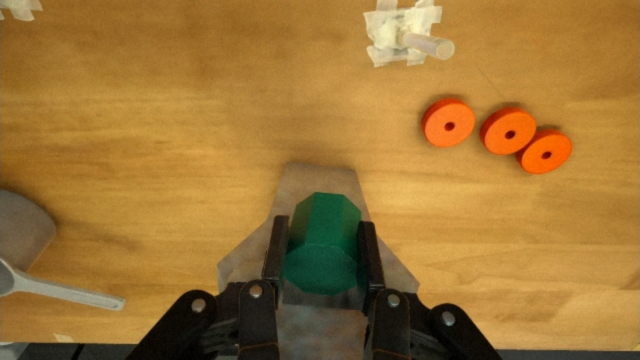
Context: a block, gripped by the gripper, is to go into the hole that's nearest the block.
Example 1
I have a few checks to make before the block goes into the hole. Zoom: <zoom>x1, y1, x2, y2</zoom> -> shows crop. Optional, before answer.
<zoom>220, 180, 400, 360</zoom>
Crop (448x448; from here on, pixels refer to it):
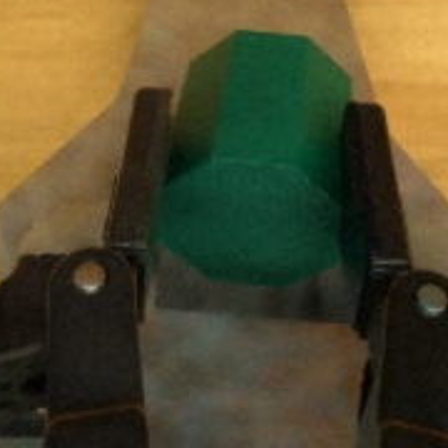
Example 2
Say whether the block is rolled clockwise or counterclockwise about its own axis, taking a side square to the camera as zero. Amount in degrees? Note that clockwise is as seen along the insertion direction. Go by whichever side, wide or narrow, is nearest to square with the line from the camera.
clockwise, 4°
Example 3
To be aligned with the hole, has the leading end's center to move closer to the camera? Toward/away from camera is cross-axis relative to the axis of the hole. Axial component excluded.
yes
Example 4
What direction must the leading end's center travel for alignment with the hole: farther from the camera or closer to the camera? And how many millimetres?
closer, 2.9 mm
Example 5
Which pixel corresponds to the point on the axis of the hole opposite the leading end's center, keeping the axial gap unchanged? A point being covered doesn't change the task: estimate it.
[255, 221]
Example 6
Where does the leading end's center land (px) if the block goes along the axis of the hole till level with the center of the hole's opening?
[253, 222]
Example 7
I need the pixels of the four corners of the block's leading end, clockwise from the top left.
[227, 145], [301, 153], [290, 290], [202, 280]
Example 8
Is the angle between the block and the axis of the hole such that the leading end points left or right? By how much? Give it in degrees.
right, 7°
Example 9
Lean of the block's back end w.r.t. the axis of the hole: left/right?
left
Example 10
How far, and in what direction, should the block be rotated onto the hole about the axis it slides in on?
6 degrees counterclockwise
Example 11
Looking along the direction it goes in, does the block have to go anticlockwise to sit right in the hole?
Yes
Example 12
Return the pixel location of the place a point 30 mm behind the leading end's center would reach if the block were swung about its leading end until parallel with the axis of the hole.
[278, 118]
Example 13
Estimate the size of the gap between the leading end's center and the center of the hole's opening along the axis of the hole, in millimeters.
3.9 mm
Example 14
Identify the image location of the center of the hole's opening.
[252, 232]
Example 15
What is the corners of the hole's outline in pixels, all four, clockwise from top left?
[171, 154], [332, 171], [348, 325], [153, 307]
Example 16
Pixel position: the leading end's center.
[256, 211]
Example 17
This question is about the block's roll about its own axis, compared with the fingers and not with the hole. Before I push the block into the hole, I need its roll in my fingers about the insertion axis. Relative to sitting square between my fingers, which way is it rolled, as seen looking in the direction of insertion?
Clockwise
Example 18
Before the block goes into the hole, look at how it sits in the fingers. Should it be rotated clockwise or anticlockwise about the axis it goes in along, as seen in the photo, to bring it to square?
It should be rotated anticlockwise.
